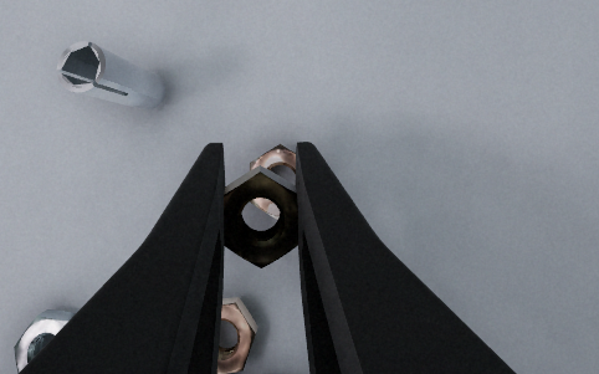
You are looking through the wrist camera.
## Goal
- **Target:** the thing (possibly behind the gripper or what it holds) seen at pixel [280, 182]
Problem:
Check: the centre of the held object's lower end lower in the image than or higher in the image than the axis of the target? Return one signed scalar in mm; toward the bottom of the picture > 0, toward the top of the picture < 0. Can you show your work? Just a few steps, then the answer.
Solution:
Leading end at (260, 209), target at (280, 182)
Gap along the axis ≈ 28.1 mm
Pushed straight on, it lands at (271, 198)
Its miss has a component of 15.8 px toward the bottom of the picture
Scale that way ≈ 4.37 px/mm
Offset = 15.8 / 4.37 = 3.6 mm
Answer: 3.6

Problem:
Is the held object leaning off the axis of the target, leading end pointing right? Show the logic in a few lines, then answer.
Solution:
Leading end at (260, 209)
10 mm back along its center line: (261, 225)
If it were straight, that would be at (255, 214)
The difference has a component of 5.6 px right
At about 5.46 px/mm, that's 5.6 / 5.46 = 1.0 mm
Its rear end leans asin(1.0 / 10) = 6° that way, so its leading end points left
Answer: No

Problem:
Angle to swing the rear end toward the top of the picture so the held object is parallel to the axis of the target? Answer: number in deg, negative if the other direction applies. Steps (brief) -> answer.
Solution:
Leading end at (260, 209)
10 mm back along its center line: (261, 225)
If it were straight, that would be at (255, 214)
The difference has a component of 11.3 px toward the bottom of the picture
At about 6.09 px/mm, that's 11.3 / 6.09 = 1.9 mm
Its rear end leans asin(1.9 / 10) = 11° that way, so its leading end points toward the top of the picture
Answer: 11
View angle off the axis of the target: 5°
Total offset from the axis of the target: 4.3 mm
